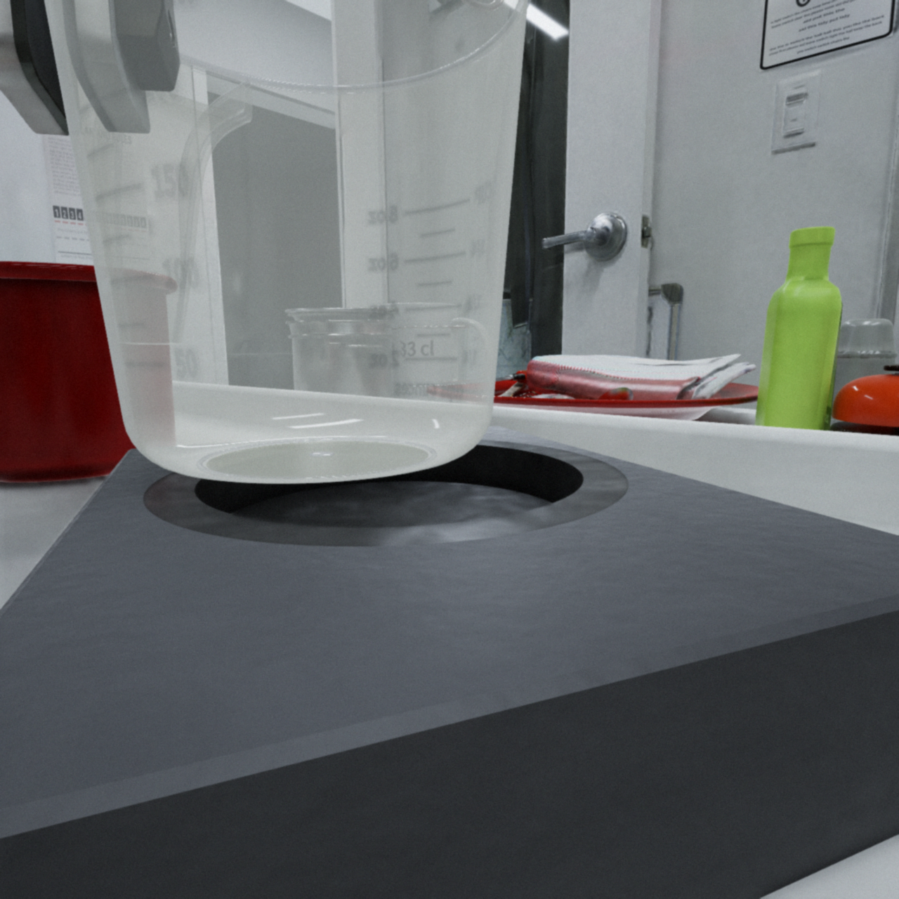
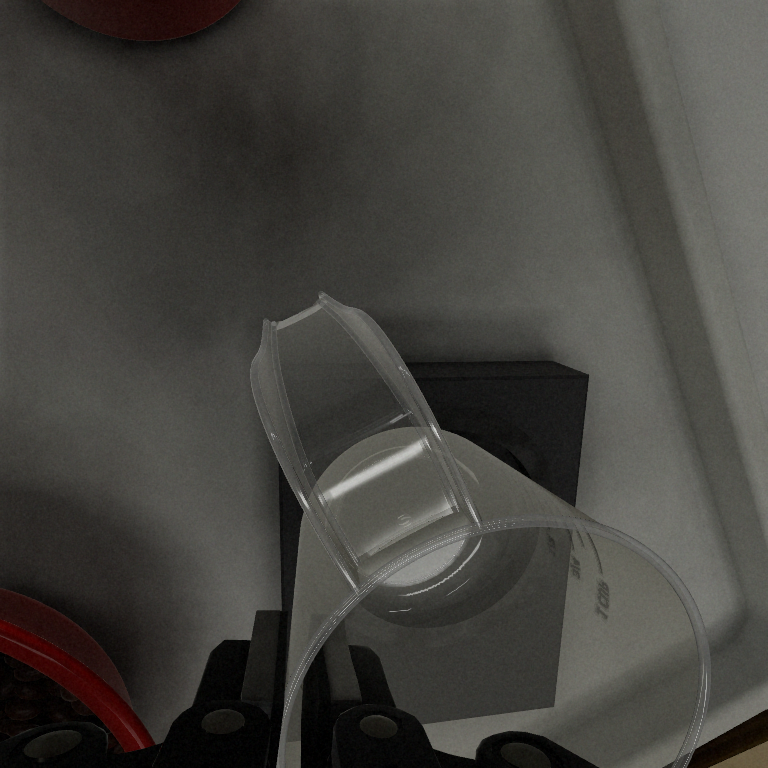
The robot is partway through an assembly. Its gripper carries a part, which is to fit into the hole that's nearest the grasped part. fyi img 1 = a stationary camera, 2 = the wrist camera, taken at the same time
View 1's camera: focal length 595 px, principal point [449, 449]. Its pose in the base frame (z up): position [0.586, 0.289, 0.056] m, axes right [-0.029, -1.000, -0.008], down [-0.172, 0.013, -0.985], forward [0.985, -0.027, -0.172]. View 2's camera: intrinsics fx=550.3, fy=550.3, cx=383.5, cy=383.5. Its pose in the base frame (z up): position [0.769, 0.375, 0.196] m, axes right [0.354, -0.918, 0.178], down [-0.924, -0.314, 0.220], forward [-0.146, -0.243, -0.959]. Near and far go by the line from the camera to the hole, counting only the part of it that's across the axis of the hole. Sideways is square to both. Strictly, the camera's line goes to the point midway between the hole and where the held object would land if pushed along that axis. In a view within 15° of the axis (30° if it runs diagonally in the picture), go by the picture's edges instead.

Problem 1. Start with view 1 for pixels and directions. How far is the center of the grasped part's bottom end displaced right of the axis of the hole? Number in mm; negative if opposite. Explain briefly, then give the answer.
Leading end at [321, 459], hole at [394, 471]
Gap along the axis ≈ 2.3 mm
Pushed straight in, it lands at [322, 470]
Its miss has a component of 72.4 px left
Scale that way ≈ 5.08 px/mm
Offset = 72.4 / 5.08 = 14.3 mm
So: -14.3
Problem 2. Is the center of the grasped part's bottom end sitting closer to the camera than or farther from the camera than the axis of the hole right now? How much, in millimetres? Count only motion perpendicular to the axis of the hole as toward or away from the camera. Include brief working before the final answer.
View 1: leading end at [321, 459], hole at [394, 471]
View 2: leading end at [403, 519], hole at [439, 533]
Let g be the gap along the axis, d the offset away from view 1's camera, and s the offset to the right in view 1
s ≈ -14.3 mm
In view 1 it looks 2.9 mm out along the axis: 0.98 g + 0.21 d + 0.01 s = 2.9
In view 2 it looks -9.4 mm out along the axis: 0.53 g - 0.63 d + 0.57 s = -9.4
Solving: g = 2.3 mm, d = 3.9 mm
So: 3.9 mm farther
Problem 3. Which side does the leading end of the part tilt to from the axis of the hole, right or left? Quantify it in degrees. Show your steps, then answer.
Leading end at [321, 459]
50 mm back along its center line: [310, 195]
If it were straight, that would be at [309, 194]
The difference has a component of 0.7 px right
At about 5.49 px/mm, that's 0.7 / 5.49 = 0.1 mm
Its rear end leans asin(0.1 / 50) = 0° that way
So: 0°
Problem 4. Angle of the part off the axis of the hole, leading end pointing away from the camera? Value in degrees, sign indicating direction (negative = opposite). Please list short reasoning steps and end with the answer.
If it were straight, the part would be seen about 80° from end-on
It's seen about 80° from end-on
Its rear end leans 80 - 80 = 0°
So: 0
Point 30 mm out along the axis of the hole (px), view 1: [390, 316]
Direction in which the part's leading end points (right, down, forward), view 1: [0.01, 0.99, 0.16]
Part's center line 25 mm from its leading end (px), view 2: [423, 558]
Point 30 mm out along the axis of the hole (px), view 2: [468, 583]
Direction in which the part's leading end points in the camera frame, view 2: [-0.18, -0.21, 0.96]
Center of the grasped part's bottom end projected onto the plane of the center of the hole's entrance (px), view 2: [402, 516]
